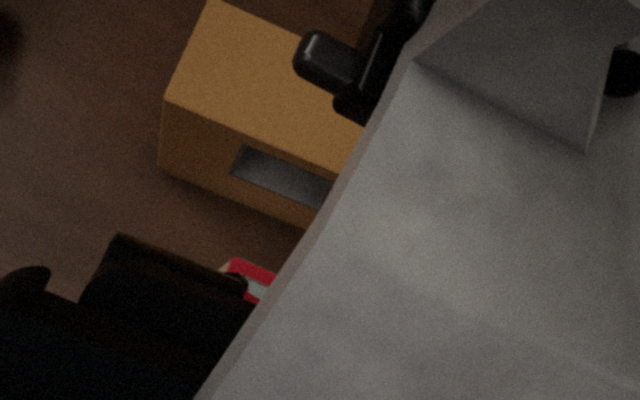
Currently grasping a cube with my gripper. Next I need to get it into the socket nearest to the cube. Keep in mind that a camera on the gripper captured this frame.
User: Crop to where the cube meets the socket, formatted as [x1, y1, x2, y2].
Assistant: [110, 50, 420, 360]
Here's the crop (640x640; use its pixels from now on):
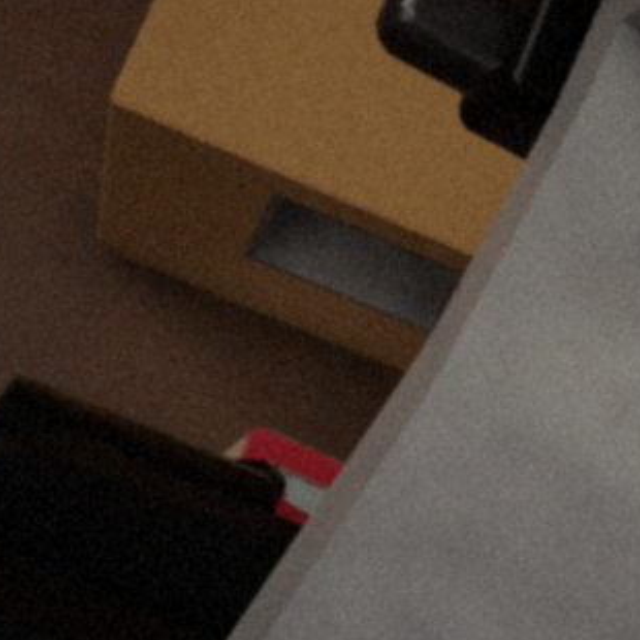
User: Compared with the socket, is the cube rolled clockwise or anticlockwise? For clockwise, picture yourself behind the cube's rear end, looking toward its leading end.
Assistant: clockwise
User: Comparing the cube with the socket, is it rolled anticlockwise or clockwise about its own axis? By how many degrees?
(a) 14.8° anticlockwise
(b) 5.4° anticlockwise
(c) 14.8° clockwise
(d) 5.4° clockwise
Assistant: d
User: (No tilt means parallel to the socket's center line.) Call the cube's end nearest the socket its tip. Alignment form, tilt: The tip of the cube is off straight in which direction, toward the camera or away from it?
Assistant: The tip is off straight by 7.7° away from the camera.
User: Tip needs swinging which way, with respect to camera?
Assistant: Toward the camera.
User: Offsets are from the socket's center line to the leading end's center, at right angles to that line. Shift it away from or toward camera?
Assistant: Away
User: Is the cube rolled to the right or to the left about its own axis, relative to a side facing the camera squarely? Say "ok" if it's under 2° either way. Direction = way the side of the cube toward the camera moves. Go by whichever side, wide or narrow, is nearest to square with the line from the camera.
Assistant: right
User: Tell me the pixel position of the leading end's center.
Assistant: (325, 492)
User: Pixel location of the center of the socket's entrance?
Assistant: (362, 270)
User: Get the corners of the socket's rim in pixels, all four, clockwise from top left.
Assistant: (281, 198), (487, 285), (431, 330), (252, 256)
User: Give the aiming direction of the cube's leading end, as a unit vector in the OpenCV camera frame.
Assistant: [0.31, -0.86, 0.42]
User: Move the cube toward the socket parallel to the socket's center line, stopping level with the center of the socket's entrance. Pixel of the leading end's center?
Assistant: (416, 246)
